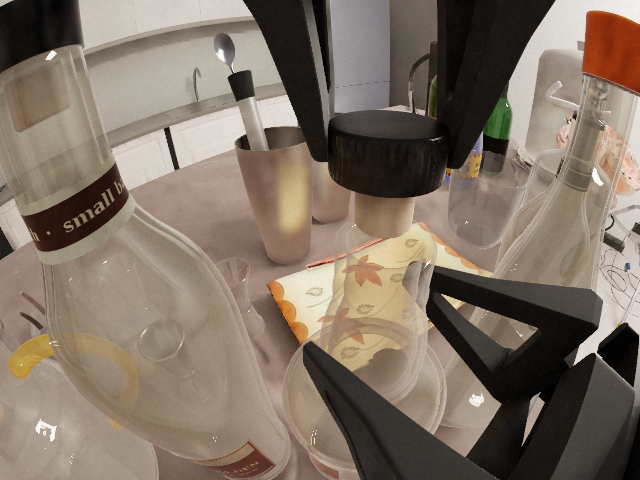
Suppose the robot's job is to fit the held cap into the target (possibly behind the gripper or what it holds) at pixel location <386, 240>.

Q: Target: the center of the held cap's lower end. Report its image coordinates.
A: [382, 223]
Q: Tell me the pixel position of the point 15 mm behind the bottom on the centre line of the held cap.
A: [386, 171]
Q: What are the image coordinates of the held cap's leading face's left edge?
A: [354, 220]
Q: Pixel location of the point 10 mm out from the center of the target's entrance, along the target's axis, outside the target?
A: [389, 210]
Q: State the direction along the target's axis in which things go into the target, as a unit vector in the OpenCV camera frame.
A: [0.05, 0.79, 0.61]
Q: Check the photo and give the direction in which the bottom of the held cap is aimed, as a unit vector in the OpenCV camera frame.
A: [0.05, 0.80, 0.60]
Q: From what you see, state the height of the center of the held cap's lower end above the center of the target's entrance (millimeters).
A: 6.9
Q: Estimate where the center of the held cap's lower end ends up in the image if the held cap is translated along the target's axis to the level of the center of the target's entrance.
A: [381, 243]
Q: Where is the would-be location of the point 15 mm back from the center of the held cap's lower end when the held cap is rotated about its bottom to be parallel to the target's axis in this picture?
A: [386, 171]
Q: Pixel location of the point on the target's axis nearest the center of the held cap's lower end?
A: [388, 219]
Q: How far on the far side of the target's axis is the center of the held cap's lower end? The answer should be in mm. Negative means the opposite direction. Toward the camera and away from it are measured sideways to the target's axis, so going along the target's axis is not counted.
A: -1.9
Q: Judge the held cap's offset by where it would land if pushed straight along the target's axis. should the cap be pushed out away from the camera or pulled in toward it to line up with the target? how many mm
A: pushed out away from the camera, 1.9 mm
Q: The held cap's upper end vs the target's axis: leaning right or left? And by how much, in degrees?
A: 0°
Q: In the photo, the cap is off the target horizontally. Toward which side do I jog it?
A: The right side
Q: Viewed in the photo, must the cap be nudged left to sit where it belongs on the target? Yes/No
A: No
